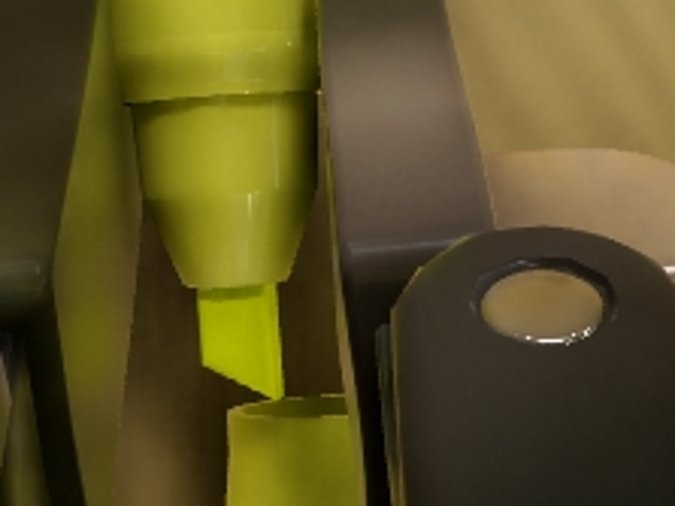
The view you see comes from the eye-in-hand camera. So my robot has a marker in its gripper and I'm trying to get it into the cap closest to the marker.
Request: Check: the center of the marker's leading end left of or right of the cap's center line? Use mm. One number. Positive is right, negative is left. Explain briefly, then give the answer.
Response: Leading end at (258, 399), cap at (332, 405)
Gap along the axis ≈ 1.7 mm
Pushed straight in, it lands at (260, 425)
Its miss has a component of 73.2 px left
Scale that way ≈ 14.81 px/mm
Offset = 73.2 / 14.81 = 4.9 mm
Final answer: -4.9
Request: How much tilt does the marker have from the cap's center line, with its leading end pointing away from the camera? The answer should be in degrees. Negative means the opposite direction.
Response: 3
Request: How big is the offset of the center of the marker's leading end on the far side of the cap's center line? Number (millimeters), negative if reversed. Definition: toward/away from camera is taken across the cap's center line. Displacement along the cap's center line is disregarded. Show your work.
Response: Leading end at (258, 399), cap at (332, 405)
Gap along the axis ≈ 1.7 mm
Pushed straight in, it lands at (260, 425)
Its miss has a component of 16.1 px toward the camera
Scale that way ≈ 1.68 px/mm
Offset = 16.1 / 1.68 = 9.6 mm
Final answer: -9.6
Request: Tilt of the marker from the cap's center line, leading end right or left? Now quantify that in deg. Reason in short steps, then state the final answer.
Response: Leading end at (258, 399)
20 mm back along its center line: (237, 90)
If it were straight, that would be at (241, 91)
The difference has a component of 2.9 px left
At about 15.14 px/mm, that's 2.9 / 15.14 = 0.2 mm
Its back end leans asin(0.2 / 20) = 1° that way, so its leading end points right
Final answer: 1° right
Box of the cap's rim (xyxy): [239, 394, 424, 417]
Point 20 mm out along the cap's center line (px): (314, 121)
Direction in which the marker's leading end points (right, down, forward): [0.07, 0.99, -0.08]
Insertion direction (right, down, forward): [0.06, 0.99, -0.13]
